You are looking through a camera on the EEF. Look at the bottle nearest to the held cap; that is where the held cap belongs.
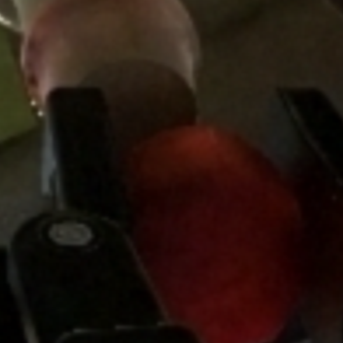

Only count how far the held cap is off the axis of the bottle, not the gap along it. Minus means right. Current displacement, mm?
-3.0 mm
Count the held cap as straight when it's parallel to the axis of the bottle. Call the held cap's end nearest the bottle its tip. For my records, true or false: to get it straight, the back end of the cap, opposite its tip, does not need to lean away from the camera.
False
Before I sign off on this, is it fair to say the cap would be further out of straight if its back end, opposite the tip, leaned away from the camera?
No
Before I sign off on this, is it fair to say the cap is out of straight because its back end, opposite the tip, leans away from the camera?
No
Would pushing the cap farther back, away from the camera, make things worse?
Yes
